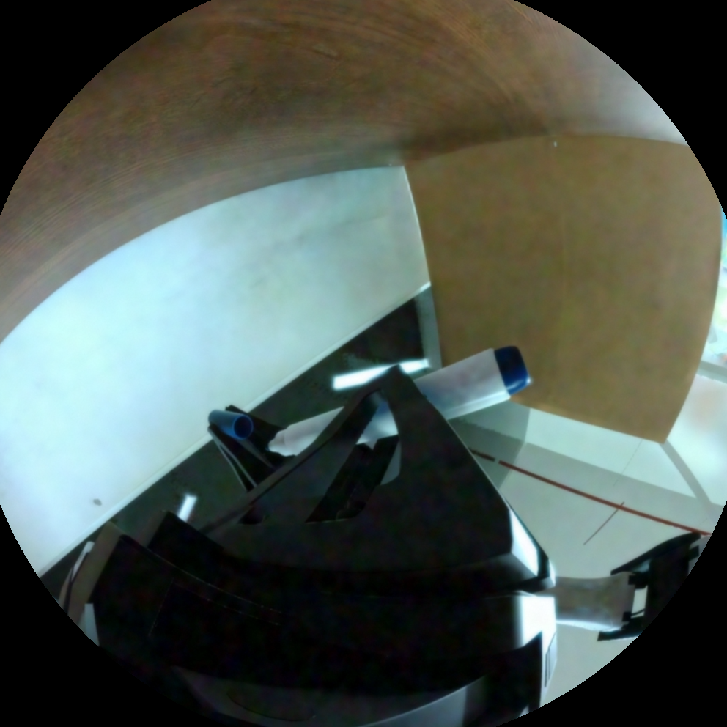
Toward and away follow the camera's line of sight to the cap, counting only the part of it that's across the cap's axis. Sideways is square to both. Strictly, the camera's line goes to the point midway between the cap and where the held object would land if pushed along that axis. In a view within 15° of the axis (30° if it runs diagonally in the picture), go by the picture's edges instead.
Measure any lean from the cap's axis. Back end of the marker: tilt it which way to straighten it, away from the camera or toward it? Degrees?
Away from the camera, 8°
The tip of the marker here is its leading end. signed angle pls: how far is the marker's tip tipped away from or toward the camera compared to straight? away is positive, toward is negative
+8°
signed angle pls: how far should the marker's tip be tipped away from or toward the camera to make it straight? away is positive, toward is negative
-8°
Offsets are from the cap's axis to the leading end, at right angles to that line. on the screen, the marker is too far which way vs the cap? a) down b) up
a
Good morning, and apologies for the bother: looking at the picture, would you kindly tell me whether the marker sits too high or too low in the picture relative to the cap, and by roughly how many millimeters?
Too low, by 7.5 mm
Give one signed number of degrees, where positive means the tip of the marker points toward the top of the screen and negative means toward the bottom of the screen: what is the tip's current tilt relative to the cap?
-17
